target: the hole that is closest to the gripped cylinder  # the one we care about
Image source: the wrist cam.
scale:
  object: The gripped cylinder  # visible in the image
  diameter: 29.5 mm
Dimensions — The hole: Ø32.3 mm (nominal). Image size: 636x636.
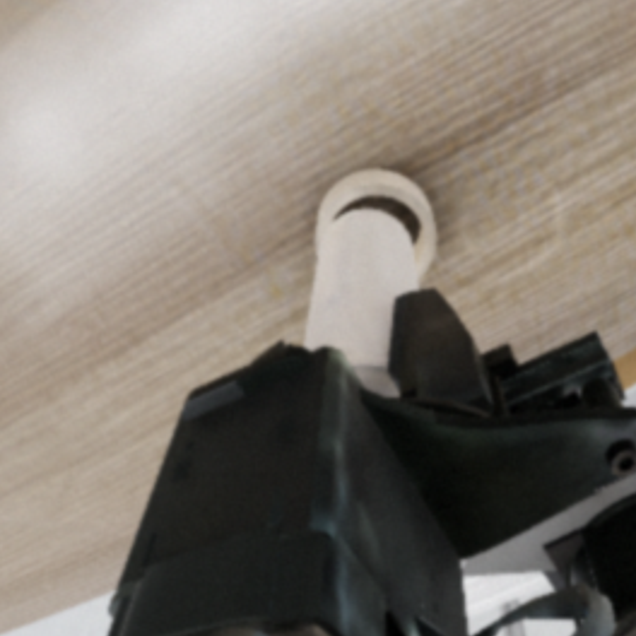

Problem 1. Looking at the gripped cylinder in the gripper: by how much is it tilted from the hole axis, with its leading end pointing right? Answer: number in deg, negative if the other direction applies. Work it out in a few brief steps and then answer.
Leading end at [366, 252]
50 mm back along its center line: [365, 327]
If it were straight, that would be at [368, 330]
The difference has a component of 2.7 px left
At about 3.92 px/mm, that's 2.7 / 3.92 = 0.7 mm
Its tail end leans asin(0.7 / 50) = 1° that way, so its leading end points right
So: 1
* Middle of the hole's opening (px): [376, 241]
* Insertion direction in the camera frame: [0.05, -0.44, 0.90]
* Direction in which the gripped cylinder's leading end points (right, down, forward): [0.07, -0.43, 0.90]
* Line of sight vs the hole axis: 23°
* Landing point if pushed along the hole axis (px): [365, 235]
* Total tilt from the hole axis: 1°
